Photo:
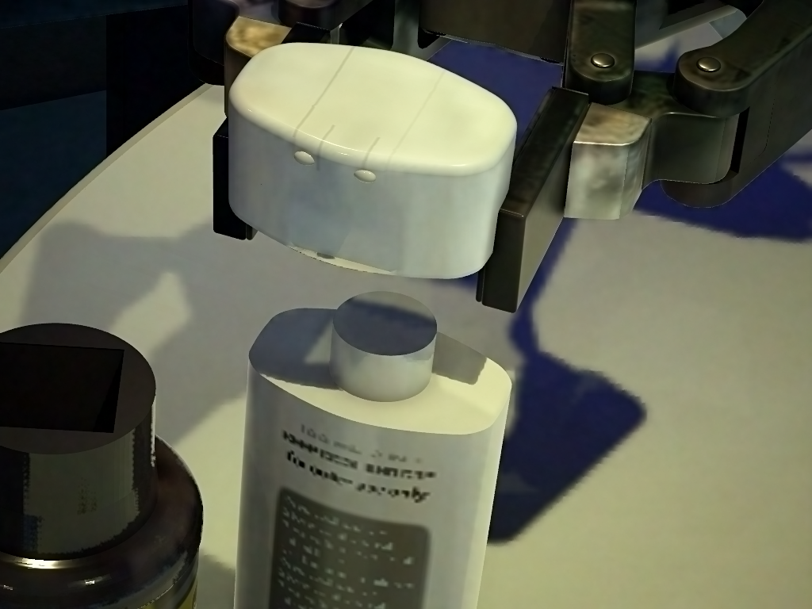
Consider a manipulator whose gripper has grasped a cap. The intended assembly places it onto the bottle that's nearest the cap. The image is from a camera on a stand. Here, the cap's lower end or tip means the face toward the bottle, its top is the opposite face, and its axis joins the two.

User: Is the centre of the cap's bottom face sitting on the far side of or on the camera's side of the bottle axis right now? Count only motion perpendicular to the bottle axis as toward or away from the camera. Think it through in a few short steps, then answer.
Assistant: Lower end at (366, 212), bottle at (385, 322)
Gap along the axis ≈ 21.1 mm
Pushed straight on, it lands at (356, 310)
Its miss has a component of 9.4 px away from the camera
Scale that way ≈ 3.6 px/mm
Offset = 9.4 / 3.6 = 2.6 mm
So: far side
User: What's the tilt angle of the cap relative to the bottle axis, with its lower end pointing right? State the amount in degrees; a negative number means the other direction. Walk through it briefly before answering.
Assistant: Lower end at (366, 212)
20 mm back along its center line: (371, 116)
If it were straight, that would be at (375, 113)
The difference has a component of 3.2 px left
At about 6.16 px/mm, that's 3.2 / 6.16 = 0.5 mm
Its top leans asin(0.5 / 20) = 1° that way, so its lower end points right
So: 1
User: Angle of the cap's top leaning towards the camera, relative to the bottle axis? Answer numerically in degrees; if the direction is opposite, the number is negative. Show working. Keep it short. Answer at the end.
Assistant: If it were straight, the cap would be seen about 54° from end-on
It's seen about 51° from end-on
Its top leans 54 - 51 = 3° towards the camera, so its lower end points away from the camera
So: 3
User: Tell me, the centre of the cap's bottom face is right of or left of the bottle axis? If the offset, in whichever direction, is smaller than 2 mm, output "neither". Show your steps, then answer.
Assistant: Lower end at (366, 212), bottle at (385, 322)
Gap along the axis ≈ 21.1 mm
Pushed straight on, it lands at (356, 310)
Its miss has a component of 29.5 px left
Scale that way ≈ 5.78 px/mm
Offset = 29.5 / 5.78 = 5.1 mm
So: left
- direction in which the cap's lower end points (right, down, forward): [-0.06, 0.75, 0.66]
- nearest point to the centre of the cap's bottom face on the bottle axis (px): (395, 224)
